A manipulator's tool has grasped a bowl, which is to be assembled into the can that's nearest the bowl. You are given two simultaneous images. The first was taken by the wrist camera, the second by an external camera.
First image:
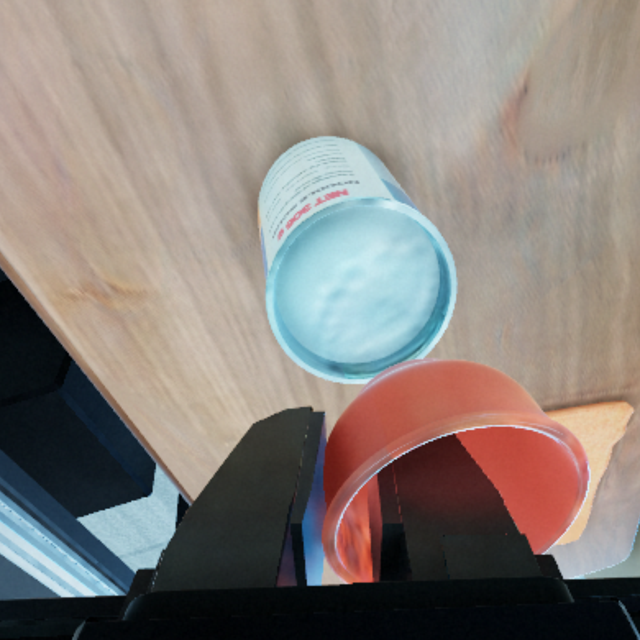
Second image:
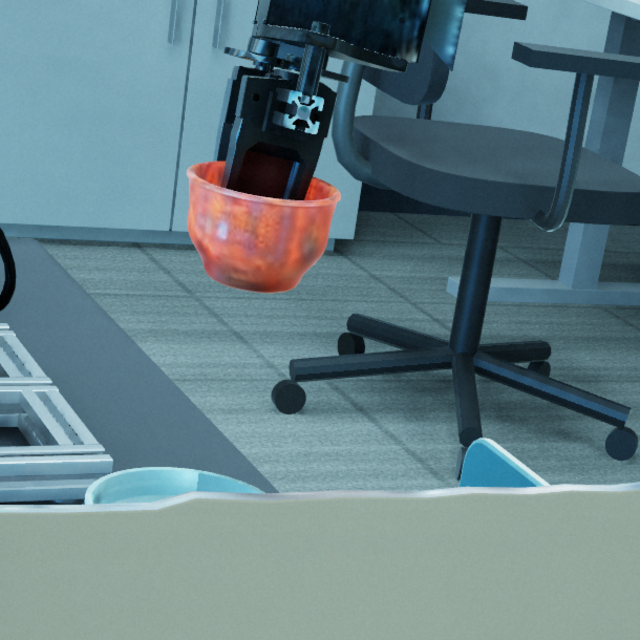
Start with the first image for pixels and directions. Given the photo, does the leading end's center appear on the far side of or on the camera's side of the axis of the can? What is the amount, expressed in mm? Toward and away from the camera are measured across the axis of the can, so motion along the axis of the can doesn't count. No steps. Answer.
12.9 mm to the camera's side

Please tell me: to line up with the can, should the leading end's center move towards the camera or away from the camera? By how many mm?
12.9 mm away
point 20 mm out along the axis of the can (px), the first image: (377, 334)
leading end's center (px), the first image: (413, 413)
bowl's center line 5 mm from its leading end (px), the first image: (419, 428)
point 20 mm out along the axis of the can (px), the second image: (192, 446)

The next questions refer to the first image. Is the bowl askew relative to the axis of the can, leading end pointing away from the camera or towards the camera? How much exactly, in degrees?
0°
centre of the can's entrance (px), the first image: (364, 303)
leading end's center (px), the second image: (250, 281)
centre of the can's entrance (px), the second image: (185, 504)
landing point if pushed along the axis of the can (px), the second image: (222, 502)
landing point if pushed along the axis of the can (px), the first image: (352, 267)

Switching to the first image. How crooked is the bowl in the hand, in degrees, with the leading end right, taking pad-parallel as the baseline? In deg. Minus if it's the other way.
-9
